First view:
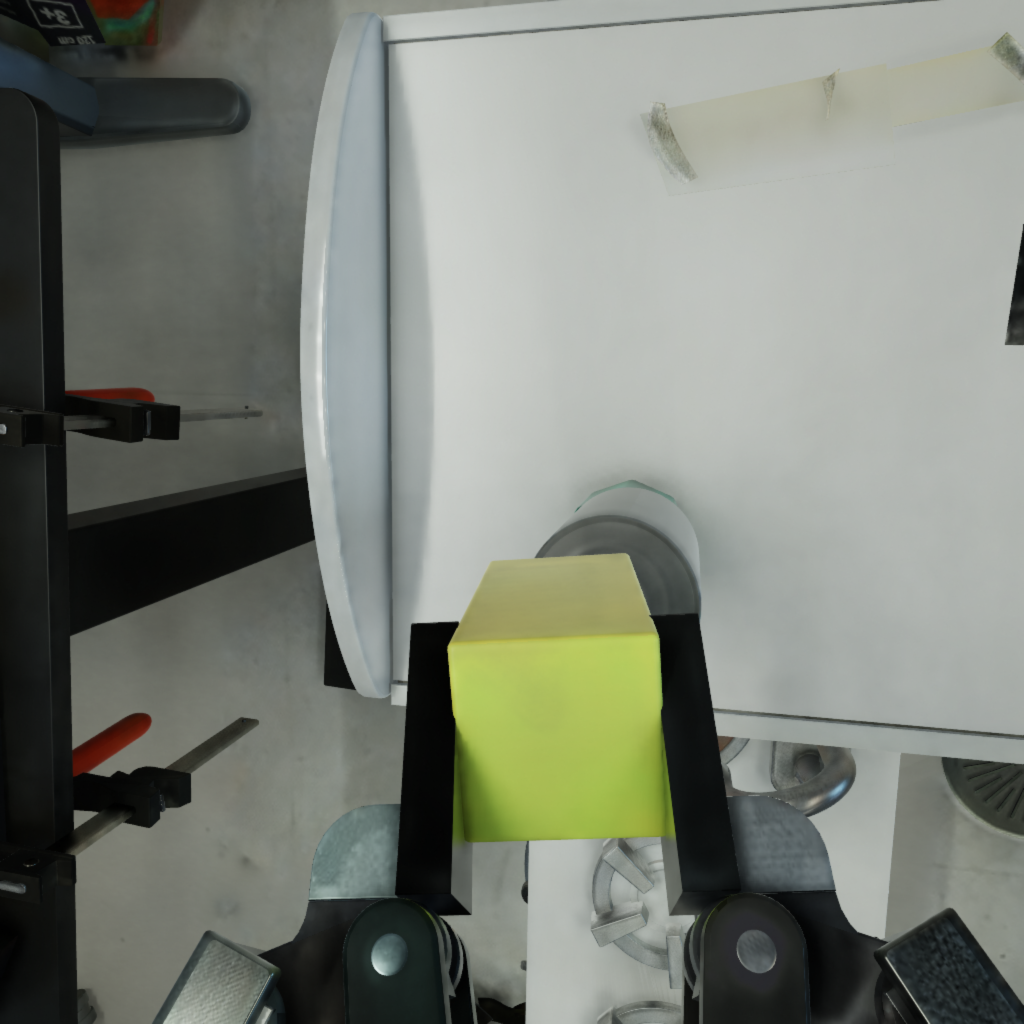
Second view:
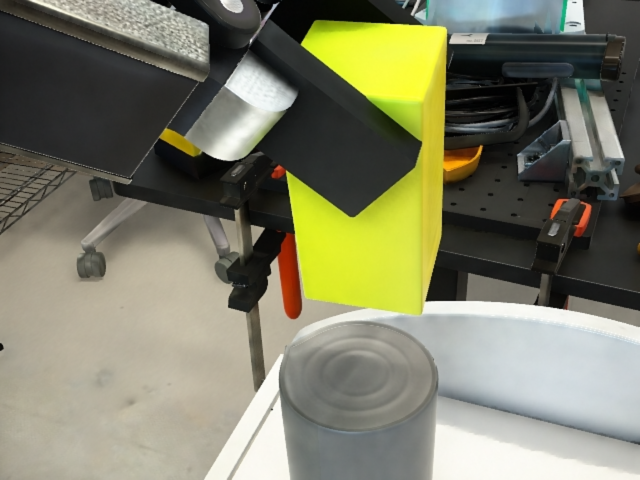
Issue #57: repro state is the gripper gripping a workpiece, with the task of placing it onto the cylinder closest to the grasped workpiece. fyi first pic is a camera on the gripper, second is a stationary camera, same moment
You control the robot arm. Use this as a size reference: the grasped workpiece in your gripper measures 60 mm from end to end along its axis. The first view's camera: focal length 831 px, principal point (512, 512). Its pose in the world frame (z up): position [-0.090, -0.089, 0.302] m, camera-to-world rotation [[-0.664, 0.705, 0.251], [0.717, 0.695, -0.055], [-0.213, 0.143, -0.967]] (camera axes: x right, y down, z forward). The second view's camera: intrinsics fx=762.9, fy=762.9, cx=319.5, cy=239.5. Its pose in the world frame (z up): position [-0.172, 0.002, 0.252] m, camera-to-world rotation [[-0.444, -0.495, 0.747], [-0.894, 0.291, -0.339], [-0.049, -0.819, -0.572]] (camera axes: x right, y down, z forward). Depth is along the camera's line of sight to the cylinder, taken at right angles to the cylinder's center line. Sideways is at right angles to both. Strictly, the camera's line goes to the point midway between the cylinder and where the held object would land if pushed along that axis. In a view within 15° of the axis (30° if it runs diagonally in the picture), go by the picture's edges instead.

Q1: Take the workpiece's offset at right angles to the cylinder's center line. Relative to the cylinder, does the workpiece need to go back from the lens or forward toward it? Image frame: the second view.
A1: Forward toward the lens, 4.9 mm.

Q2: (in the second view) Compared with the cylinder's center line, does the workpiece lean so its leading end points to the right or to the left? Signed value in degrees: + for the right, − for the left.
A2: +2

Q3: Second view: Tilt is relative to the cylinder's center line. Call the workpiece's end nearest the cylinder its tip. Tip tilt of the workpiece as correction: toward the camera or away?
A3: As correction, the tip should be tilted 8° toward the camera.

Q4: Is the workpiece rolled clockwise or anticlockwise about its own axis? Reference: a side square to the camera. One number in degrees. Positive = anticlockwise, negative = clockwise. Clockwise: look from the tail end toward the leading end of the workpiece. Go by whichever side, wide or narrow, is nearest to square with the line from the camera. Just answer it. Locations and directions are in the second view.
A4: -15

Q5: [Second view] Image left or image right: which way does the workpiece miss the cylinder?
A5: Image right

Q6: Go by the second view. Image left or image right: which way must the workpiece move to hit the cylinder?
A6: Image left

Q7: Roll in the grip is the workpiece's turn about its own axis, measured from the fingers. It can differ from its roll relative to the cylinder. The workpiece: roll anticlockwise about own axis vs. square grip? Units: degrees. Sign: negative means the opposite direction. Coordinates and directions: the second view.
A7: 0
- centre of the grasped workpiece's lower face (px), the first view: (563, 624)
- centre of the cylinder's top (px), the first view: (609, 605)
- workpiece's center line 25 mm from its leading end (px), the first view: (561, 662)
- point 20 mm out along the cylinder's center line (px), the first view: (600, 628)
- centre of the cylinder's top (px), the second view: (355, 370)
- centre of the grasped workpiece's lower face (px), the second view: (375, 267)
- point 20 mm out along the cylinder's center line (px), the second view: (353, 315)
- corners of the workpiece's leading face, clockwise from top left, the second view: (334, 222), (441, 236), (421, 317), (303, 299)
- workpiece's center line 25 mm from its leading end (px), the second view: (370, 191)
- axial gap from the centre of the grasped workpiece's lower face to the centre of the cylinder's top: 31.8 mm
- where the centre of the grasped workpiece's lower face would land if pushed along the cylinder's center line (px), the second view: (375, 358)
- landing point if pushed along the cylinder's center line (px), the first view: (582, 589)

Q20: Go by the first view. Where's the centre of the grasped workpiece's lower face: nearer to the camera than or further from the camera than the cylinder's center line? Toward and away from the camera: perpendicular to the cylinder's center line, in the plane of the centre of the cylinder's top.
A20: nearer

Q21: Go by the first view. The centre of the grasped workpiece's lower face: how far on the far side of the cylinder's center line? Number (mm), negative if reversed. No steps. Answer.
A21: -0.9

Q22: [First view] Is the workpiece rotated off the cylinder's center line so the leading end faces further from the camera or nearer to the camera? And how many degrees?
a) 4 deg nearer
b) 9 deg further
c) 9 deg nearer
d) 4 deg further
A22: d

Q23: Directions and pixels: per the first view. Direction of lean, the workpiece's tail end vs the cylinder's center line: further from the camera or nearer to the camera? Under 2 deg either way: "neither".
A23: nearer
